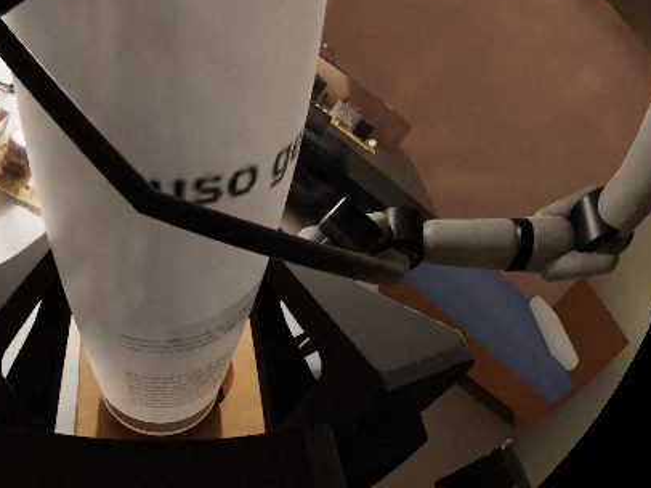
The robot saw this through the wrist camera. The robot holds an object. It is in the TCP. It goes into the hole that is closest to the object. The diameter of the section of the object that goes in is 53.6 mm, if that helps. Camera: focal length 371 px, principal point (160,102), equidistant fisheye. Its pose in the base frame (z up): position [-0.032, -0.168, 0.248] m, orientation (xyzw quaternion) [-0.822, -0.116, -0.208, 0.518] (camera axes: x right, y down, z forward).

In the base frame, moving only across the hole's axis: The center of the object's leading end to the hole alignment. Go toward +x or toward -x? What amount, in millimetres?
+x, 8.7 mm

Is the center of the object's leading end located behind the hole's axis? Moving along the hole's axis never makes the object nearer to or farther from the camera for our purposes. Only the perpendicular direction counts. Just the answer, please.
no

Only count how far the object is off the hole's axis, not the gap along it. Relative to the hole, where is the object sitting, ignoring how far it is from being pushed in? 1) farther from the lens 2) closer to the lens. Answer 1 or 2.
2

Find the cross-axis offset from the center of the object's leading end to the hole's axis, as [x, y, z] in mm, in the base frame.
[8.7, 9.9, 2.7]

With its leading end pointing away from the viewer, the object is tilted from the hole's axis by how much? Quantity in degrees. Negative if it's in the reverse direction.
9

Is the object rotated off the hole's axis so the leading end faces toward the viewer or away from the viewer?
away

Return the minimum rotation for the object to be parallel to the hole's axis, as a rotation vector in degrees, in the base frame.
[-8, 1, -4]
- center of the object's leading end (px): (159,383)
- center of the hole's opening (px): (177,370)
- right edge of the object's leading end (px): (217,386)
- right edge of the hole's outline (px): (233,371)
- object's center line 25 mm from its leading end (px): (160,364)
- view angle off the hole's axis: 31°
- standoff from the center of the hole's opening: 4.1 mm
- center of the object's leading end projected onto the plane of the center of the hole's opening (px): (159,387)
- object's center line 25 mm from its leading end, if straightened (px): (161,357)
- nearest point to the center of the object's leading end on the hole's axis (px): (177,366)
